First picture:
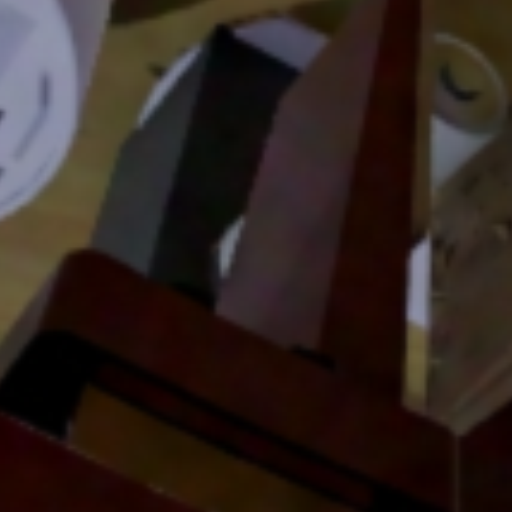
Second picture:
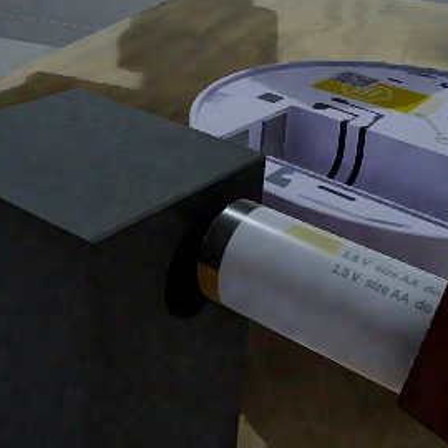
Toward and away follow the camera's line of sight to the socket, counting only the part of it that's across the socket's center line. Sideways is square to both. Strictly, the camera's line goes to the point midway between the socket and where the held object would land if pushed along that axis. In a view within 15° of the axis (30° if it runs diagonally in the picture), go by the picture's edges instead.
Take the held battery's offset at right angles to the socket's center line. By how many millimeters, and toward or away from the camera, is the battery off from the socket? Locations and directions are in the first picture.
4.0 mm toward the camera.
